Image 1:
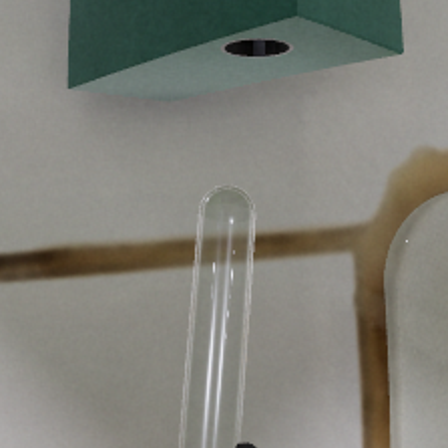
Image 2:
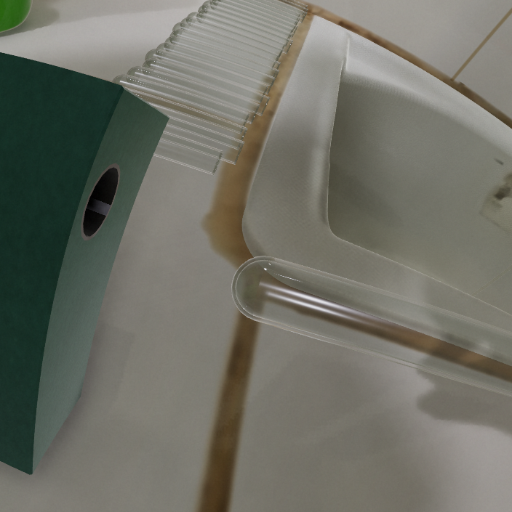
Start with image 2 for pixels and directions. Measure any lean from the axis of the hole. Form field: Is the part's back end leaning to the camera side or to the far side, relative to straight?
The back end leans 18° to the camera side.
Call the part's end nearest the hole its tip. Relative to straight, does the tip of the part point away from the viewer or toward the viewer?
away
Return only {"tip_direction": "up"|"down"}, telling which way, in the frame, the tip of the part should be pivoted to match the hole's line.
{"tip_direction": "up"}
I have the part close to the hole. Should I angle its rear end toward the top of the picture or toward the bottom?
Bottom
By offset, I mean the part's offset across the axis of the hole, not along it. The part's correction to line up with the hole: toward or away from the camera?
Away
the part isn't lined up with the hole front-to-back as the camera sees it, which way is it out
forward, toward the camera
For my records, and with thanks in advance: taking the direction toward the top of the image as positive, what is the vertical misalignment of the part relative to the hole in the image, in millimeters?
-4.2 mm
